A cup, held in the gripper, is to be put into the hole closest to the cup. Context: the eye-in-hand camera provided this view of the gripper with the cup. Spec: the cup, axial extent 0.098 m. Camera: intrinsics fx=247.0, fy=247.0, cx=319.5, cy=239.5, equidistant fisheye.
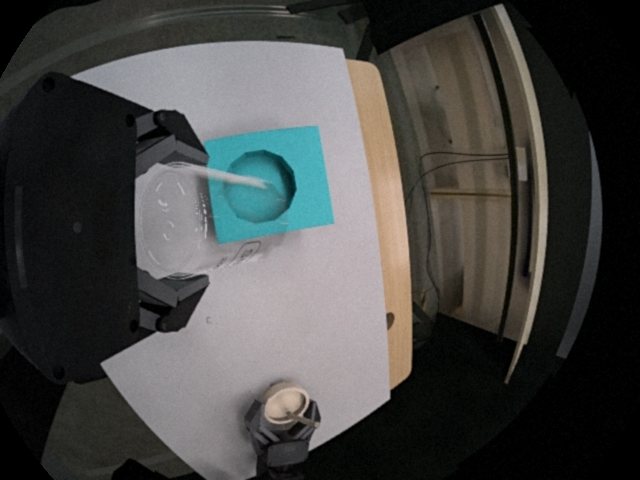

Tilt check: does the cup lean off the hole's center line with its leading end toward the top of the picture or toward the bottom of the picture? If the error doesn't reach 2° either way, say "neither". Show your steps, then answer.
Leading end at (251,219)
50 mm back along its center line: (214,219)
If it were straight, that would be at (248,218)
The difference has a component of 1.1 px toward the bottom of the picture
At about 1.39 px/mm, that's 1.1 / 1.39 = 0.8 mm
Its back end leans asin(0.8 / 50) = 1° that way, so its leading end points toward the top of the picture
Final answer: neither

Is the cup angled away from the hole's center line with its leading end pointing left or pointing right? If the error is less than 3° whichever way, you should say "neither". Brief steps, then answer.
Leading end at (251,219)
50 mm back along its center line: (214,219)
If it were straight, that would be at (248,218)
The difference has a component of 34.5 px left
At about 1.35 px/mm, that's 34.5 / 1.35 = 25.6 mm
Its back end leans asin(25.6 / 50) = 31° that way, so its leading end points right
Final answer: Right

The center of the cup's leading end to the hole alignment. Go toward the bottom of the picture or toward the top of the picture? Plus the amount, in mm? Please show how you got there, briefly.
Leading end at (251,219), hole at (259,185)
Gap along the axis ≈ 25.3 mm
Pushed straight in, it lands at (252,219)
Its miss has a component of 34.2 px toward the bottom of the picture
Scale that way ≈ 0.98 px/mm
Offset = 34.2 / 0.98 = 34.9 mm
Final answer: 34.9 mm up
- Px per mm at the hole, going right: 1.0
